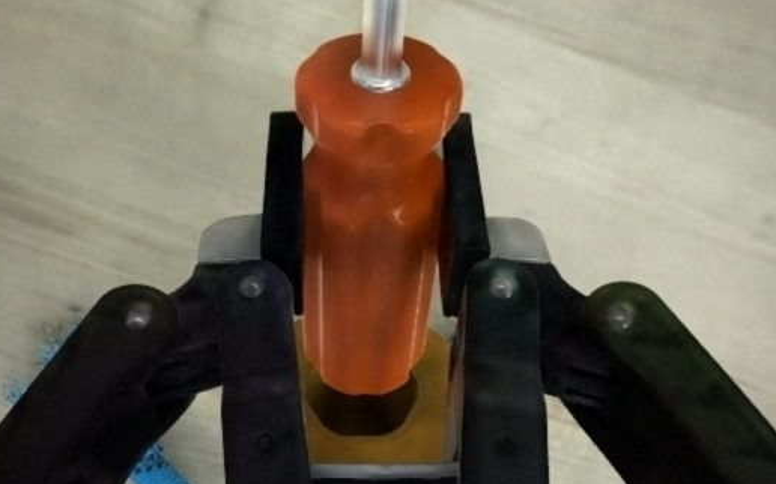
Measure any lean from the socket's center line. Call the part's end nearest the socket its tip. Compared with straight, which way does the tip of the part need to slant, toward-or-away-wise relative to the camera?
Toward the camera
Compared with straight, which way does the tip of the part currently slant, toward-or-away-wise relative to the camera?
Away from the camera
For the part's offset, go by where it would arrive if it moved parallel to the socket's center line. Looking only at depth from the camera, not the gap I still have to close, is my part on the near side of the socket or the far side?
It's on the near side.
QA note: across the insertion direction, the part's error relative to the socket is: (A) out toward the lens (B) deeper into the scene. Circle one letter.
A
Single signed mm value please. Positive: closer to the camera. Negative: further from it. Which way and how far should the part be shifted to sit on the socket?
-2.8
